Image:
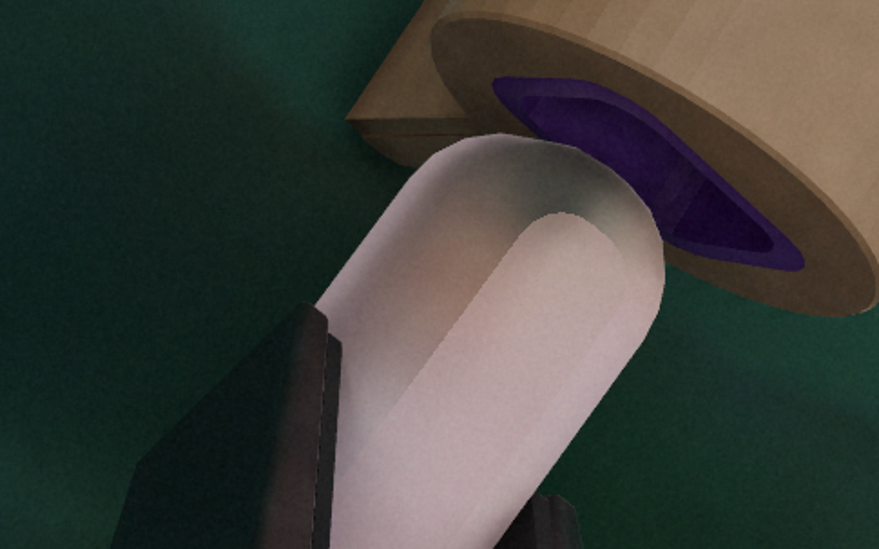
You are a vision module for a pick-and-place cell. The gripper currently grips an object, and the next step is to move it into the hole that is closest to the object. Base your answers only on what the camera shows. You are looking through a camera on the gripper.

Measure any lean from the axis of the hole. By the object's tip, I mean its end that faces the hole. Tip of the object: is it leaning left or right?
Right.
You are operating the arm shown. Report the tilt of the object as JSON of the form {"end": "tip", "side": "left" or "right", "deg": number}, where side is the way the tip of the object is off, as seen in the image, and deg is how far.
{"end": "tip", "side": "right", "deg": 4}
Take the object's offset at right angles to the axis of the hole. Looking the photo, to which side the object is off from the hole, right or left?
Left
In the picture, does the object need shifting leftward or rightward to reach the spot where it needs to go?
It needs shifting rightward.
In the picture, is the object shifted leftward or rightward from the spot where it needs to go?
It's shifted leftward.
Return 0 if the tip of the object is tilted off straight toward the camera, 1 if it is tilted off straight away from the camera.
0
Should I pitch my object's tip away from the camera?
Yes.
